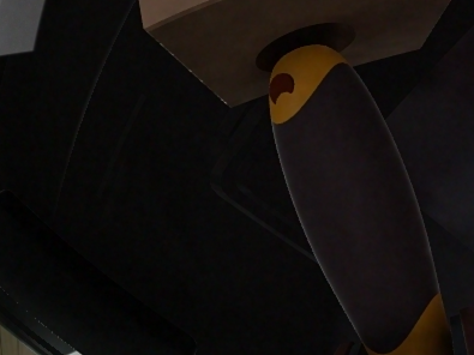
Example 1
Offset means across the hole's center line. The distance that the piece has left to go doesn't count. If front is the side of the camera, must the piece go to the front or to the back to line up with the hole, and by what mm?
To the back, 2 mm.

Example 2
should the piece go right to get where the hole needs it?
yes

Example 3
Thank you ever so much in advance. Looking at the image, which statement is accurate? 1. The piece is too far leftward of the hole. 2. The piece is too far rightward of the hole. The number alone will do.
1

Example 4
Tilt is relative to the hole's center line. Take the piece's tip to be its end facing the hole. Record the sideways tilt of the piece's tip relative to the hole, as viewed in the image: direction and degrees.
Left, 2°

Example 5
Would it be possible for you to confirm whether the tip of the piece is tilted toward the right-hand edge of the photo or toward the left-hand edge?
It is tilted toward the left-hand edge.
